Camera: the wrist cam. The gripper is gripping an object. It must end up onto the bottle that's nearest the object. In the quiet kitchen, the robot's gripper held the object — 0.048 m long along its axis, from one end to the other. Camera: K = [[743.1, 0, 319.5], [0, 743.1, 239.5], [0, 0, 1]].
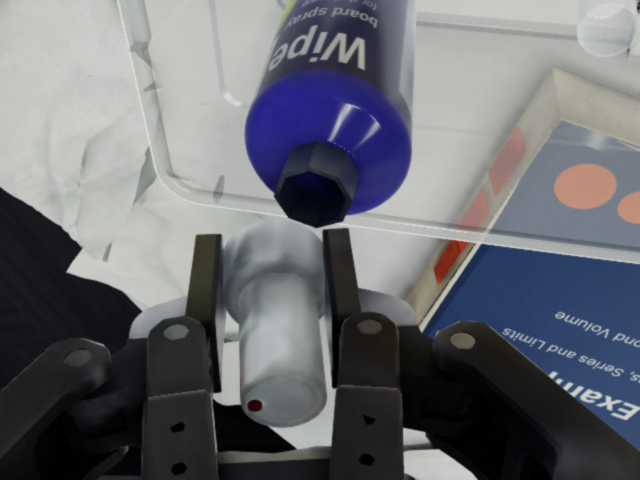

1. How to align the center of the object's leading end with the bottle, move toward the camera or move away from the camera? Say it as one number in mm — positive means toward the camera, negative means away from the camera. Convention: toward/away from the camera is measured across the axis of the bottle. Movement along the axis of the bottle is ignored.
4.7

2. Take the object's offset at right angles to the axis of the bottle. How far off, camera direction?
4.7 mm too far from the camera.

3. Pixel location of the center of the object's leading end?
(274, 260)

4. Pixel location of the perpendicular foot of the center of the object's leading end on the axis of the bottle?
(294, 254)

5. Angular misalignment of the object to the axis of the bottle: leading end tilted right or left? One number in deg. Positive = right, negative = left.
-12

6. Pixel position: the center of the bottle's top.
(312, 198)

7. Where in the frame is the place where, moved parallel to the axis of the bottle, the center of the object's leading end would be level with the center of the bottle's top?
(293, 205)

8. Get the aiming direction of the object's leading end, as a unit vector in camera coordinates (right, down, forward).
[-0.05, -0.62, 0.78]

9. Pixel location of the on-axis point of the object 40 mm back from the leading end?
(276, 376)

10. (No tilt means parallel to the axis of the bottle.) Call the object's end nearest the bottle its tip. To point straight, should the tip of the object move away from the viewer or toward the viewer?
toward
